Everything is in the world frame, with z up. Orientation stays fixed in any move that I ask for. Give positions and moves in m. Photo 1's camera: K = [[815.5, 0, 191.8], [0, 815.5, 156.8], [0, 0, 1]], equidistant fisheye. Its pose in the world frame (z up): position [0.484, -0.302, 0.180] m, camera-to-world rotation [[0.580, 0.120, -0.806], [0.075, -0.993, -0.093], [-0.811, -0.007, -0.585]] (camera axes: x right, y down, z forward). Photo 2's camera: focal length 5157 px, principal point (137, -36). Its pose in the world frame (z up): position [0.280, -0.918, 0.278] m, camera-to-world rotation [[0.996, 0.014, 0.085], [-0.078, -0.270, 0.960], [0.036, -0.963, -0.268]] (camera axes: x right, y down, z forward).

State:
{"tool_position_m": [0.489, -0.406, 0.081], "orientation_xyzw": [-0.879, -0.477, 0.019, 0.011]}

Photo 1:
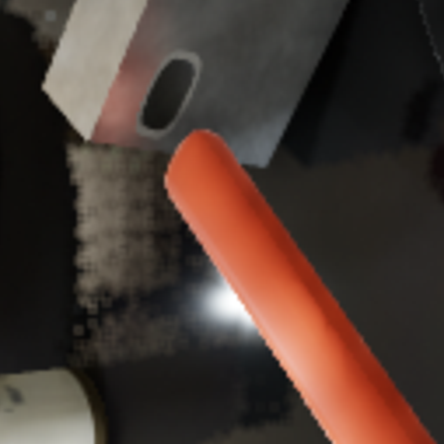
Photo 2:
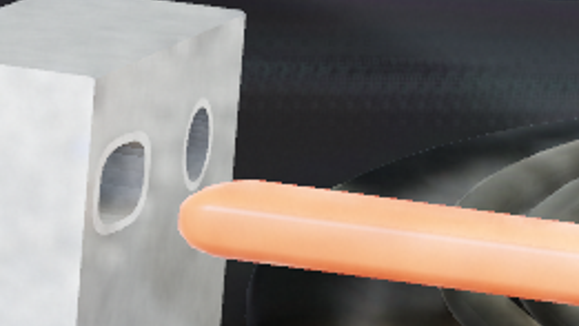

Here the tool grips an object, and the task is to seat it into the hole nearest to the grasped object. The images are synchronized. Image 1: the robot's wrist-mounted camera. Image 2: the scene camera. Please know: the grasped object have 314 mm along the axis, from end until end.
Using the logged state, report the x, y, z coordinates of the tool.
[0.489, -0.406, 0.081]

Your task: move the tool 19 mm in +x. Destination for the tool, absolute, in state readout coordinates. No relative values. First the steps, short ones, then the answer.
Now at [0.489, -0.406, 0.081]
Move by [0.019, 0.000, 0.000]
x: 0.489 + 0.019 = 0.508
y: -0.406 + 0.000 = -0.406
z: 0.081 + 0.000 = 0.081
So: [0.508, -0.406, 0.081]

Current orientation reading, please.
[-0.879, -0.477, 0.019, 0.011]
